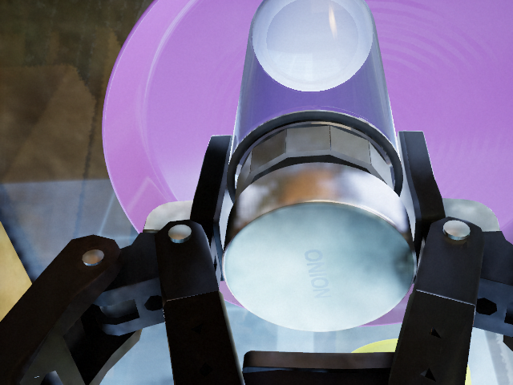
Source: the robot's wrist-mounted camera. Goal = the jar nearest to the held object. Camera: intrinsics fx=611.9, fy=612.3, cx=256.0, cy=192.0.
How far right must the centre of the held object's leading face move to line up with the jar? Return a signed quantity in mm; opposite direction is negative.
-0.7

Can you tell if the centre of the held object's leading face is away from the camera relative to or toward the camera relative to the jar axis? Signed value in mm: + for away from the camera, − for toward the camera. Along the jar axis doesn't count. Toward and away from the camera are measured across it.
6.1

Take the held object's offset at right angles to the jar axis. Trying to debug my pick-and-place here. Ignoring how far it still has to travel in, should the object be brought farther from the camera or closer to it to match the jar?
Closer

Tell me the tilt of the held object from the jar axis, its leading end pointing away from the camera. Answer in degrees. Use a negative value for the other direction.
1

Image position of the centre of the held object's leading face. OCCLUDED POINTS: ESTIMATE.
x=317, y=234

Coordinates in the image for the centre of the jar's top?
x=314, y=212

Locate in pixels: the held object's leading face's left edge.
x=227, y=234

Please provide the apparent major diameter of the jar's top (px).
160

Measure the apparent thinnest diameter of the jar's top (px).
116

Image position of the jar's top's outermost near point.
x=313, y=148

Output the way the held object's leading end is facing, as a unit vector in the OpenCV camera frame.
[0.06, -0.64, 0.77]

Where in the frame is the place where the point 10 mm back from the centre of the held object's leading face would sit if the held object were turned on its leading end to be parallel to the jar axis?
x=317, y=265

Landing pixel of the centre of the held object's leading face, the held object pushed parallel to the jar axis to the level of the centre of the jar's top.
x=317, y=231

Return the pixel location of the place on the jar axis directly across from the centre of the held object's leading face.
x=314, y=215
